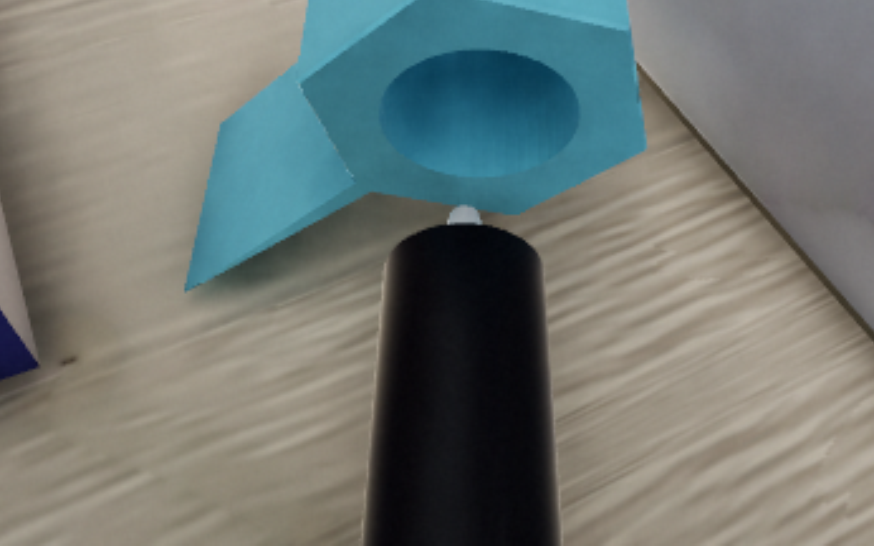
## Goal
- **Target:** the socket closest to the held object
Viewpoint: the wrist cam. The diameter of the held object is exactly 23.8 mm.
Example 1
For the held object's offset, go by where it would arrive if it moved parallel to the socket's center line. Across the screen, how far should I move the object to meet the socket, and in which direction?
2.2 mm to the right
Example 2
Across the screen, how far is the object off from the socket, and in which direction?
2.2 mm to the left
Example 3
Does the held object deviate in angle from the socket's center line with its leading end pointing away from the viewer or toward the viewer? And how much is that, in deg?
8° away
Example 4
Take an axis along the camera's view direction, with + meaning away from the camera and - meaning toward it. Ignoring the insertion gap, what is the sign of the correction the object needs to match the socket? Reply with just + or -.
-
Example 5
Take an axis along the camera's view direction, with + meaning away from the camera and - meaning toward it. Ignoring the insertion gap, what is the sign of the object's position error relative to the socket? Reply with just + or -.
+
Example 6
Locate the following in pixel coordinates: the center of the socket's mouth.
(479, 118)
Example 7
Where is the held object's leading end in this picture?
(464, 214)
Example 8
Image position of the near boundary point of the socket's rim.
(480, 49)
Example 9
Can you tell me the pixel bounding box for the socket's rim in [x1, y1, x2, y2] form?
[379, 49, 580, 177]
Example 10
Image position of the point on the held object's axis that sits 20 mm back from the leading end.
(463, 320)
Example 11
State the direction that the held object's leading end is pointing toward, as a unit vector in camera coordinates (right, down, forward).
[0.00, -0.70, 0.72]
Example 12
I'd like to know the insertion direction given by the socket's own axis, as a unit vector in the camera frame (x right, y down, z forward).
[0.00, -0.79, 0.61]
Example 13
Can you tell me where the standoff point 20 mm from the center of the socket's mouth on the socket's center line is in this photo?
(479, 238)
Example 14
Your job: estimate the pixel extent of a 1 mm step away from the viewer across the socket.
4.4
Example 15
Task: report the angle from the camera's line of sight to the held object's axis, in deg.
49
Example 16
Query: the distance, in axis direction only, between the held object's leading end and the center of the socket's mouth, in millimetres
3.2
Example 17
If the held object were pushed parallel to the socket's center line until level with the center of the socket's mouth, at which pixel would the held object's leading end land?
(464, 198)
